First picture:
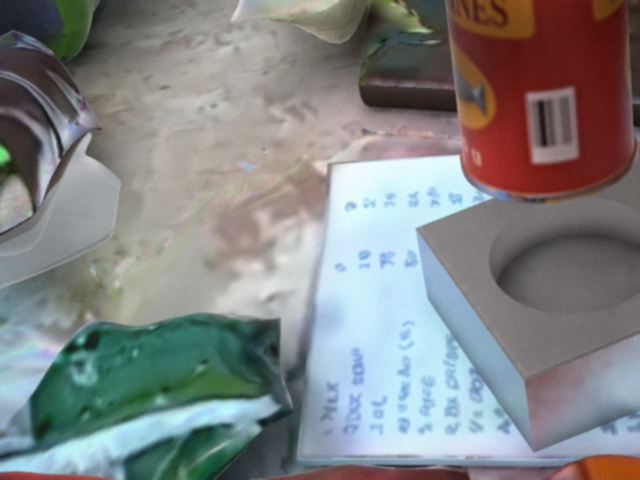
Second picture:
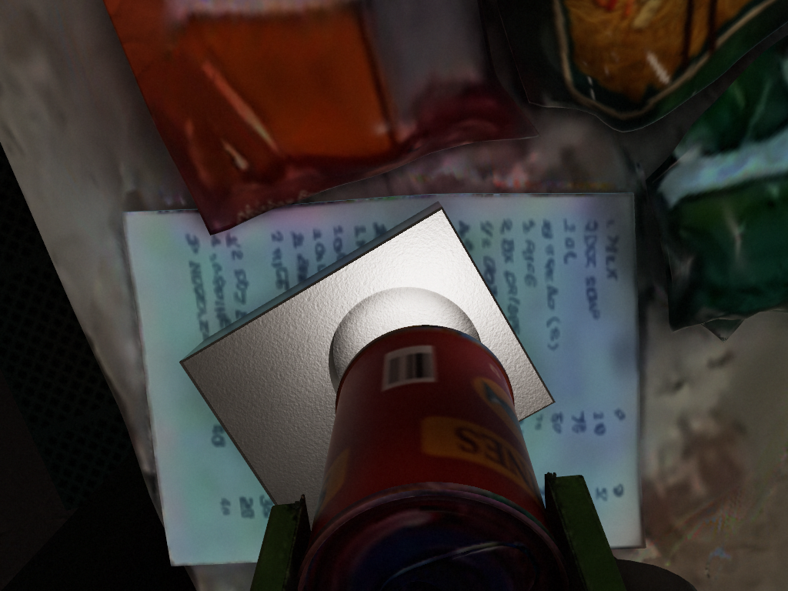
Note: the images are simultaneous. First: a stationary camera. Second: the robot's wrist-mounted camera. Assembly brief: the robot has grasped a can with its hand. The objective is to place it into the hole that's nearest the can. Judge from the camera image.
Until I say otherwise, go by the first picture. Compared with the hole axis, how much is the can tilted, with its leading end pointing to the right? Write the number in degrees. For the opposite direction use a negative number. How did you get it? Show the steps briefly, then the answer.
Leading end at [548, 157]
50 mm back along its center line: [536, 12]
If it were straight, that would be at [534, 24]
The difference has a component of 2.7 px to the right
At about 3.44 px/mm, that's 2.7 / 3.44 = 0.8 mm
Its rear end leans asin(0.8 / 50) = 1° that way, so its leading end points to the left
Answer: -1
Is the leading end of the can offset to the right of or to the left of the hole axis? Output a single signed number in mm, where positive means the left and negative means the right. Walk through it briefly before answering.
Leading end at [548, 157], hole at [575, 253]
Gap along the axis ≈ 37.9 mm
Pushed straight in, it lands at [557, 247]
Its miss has a component of 16.8 px to the left
Scale that way ≈ 3.11 px/mm
Offset = 16.8 / 3.11 = 5.4 mm
Answer: 5.4
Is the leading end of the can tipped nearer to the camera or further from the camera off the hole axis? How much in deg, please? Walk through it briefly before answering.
If it were straight, the can would be seen about 51° from end-on
It's seen about 59° from end-on
Its rear end leans 59 - 51 = 8° further from the camera, so its leading end points nearer to the camera
Answer: 8° nearer
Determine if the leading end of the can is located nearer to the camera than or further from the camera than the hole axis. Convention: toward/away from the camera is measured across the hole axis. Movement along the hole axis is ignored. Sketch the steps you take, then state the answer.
The first picture: leading end at [548, 157], hole at [575, 253]
The second picture: leading end at [424, 406], hole at [406, 363]
Let g be the gap along the axis, d the offset away from the first picture's camera, and s the offset to the right in the first picture
s ≈ -5.4 mm
In the first picture it looks 30.5 mm out along the axis: 0.74 g + 0.67 d = 30.5
In the second picture it looks 13.3 mm out along the axis: 0.28 g + 0.95 d + 0.12 s = 13.3
Solving: g = 38.1 mm, d = 3.5 mm
Answer: Further
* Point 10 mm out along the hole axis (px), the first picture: [573, 230]
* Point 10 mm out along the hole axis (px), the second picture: [405, 371]
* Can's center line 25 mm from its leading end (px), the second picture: [426, 449]
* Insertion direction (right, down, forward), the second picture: [0.02, -0.19, 0.98]
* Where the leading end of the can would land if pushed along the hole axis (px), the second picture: [422, 370]
